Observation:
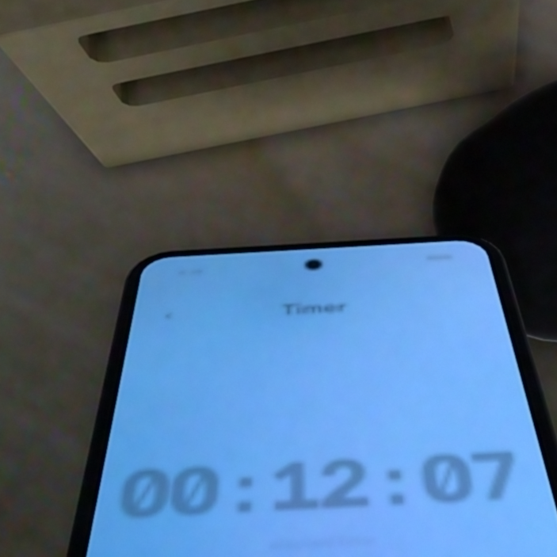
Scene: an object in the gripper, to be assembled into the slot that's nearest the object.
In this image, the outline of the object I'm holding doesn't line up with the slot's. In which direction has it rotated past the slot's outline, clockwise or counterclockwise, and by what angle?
Clockwise, 7.8°.
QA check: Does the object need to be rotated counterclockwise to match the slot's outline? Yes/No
Yes
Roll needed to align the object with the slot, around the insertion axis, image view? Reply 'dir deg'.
ccw 7.8
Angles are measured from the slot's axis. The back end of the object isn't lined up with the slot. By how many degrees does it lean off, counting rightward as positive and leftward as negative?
-4.4°
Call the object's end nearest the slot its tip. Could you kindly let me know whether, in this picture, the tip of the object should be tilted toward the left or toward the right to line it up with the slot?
The tip should be tilted toward the left.
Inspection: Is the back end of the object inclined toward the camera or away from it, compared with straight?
The back end is inclined 36.2° toward the camera.
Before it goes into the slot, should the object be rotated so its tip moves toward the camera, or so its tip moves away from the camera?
It should be rotated so its tip moves toward the camera.
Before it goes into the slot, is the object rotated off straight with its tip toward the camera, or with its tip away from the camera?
It's rotated with its tip away from the camera.
